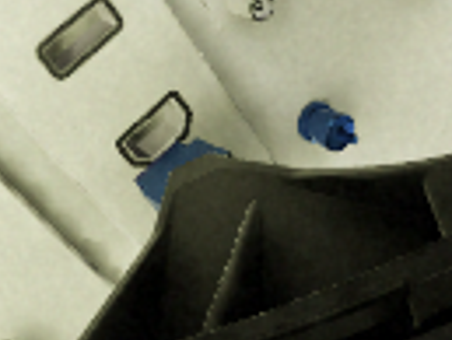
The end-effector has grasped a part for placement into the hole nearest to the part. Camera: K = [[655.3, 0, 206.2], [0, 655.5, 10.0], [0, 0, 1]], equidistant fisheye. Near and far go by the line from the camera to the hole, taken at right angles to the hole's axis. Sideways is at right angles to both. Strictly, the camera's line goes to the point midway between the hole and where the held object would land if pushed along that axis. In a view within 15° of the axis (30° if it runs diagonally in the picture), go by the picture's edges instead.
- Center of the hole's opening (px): [157, 133]
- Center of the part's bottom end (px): [162, 169]
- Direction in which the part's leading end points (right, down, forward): [-0.53, -0.05, 0.85]
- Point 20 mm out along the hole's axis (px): [191, 157]
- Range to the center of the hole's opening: 18.7 cm
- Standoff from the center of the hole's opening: 6.7 mm
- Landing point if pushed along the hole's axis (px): [151, 161]
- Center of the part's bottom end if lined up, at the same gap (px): [168, 141]
